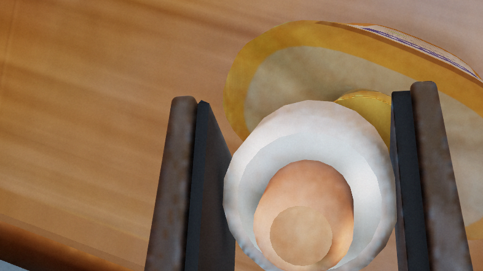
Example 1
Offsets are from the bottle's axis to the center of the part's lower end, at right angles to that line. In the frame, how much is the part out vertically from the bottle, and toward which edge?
2.9 mm, toward the bottom edge
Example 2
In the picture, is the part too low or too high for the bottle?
It's too low in the picture.
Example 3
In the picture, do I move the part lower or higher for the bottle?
Move it higher in the picture.
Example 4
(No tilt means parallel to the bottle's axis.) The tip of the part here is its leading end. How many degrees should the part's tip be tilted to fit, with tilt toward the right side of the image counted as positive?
6.1°
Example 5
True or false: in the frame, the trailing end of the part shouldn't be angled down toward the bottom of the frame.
True
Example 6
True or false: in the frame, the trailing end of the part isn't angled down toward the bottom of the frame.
False
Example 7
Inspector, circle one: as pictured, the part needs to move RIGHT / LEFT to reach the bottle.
Right
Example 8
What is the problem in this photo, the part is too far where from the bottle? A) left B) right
A
